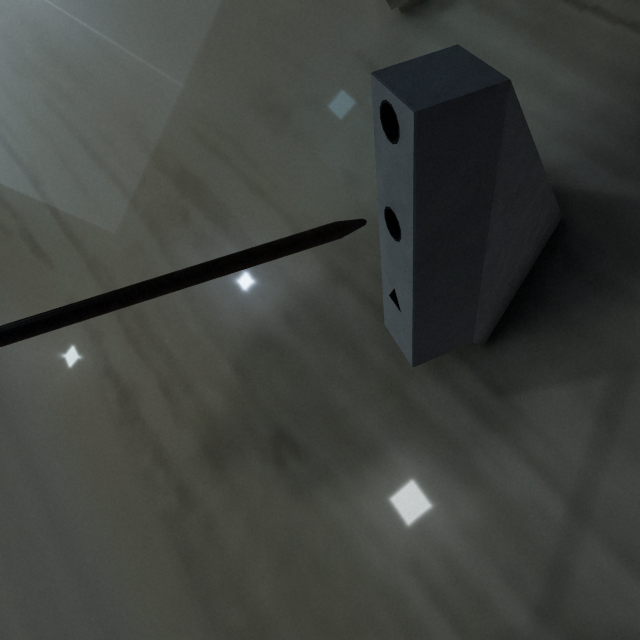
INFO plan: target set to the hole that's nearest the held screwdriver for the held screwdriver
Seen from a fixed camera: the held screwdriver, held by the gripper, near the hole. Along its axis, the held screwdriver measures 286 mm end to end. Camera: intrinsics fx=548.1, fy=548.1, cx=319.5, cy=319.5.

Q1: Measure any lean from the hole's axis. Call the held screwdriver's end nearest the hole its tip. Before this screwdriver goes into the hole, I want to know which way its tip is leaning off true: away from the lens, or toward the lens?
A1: Away from the lens
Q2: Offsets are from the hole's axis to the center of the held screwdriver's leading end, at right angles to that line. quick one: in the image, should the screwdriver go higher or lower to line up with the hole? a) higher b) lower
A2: b
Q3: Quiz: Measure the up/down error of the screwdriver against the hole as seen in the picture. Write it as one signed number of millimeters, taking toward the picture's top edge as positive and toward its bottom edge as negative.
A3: +3.3 mm
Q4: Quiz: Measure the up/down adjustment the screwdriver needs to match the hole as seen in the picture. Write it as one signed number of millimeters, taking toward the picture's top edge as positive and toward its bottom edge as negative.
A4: -3.3 mm
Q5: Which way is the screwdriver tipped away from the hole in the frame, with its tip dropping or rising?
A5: dropping
